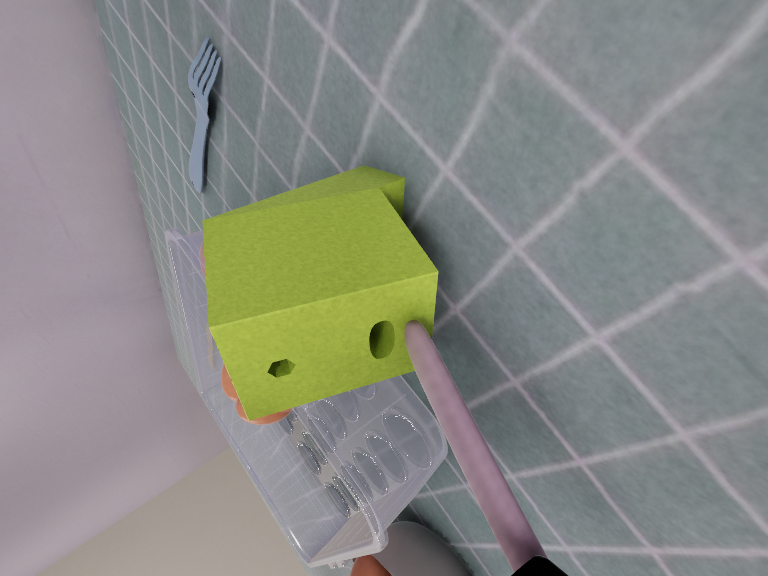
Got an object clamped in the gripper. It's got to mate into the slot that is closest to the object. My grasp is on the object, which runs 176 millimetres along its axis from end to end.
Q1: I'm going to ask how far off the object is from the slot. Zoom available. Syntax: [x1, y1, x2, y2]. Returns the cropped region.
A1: [310, 260, 560, 510]
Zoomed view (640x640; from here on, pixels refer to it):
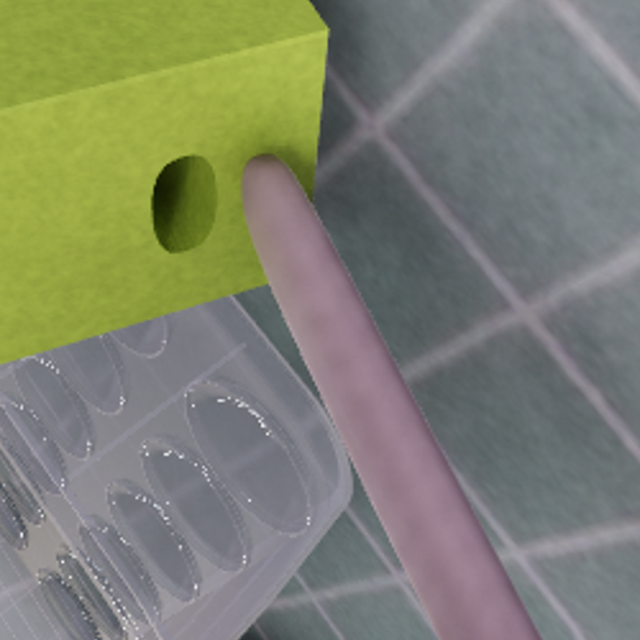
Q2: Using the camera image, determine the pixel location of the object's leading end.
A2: [254, 171]
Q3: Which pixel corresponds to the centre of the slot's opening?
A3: [184, 205]
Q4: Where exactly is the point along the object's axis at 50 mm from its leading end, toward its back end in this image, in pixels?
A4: [433, 522]
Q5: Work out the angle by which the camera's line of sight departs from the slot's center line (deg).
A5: 52°
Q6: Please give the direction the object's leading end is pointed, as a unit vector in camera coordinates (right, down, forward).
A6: [-0.29, -0.60, 0.75]
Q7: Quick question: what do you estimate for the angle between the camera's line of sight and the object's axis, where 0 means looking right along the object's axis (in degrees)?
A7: 48°
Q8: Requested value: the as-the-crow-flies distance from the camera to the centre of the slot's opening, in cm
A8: 14.0 cm
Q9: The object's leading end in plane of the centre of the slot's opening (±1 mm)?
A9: yes
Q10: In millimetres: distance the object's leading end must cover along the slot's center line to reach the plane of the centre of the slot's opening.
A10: 0.1 mm
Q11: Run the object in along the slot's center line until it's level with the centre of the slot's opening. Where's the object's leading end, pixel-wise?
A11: [254, 170]
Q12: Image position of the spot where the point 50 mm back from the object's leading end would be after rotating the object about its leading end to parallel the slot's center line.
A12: [449, 529]
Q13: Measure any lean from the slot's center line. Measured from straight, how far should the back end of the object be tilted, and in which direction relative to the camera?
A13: 4°, away from the camera
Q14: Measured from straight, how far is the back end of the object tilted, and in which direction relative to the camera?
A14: 4°, toward the camera
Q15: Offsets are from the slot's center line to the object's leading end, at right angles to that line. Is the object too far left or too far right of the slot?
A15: right
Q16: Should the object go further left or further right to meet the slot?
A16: left
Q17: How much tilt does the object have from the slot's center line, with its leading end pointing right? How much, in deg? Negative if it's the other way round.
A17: 1
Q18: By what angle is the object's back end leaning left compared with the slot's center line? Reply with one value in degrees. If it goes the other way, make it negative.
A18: 1
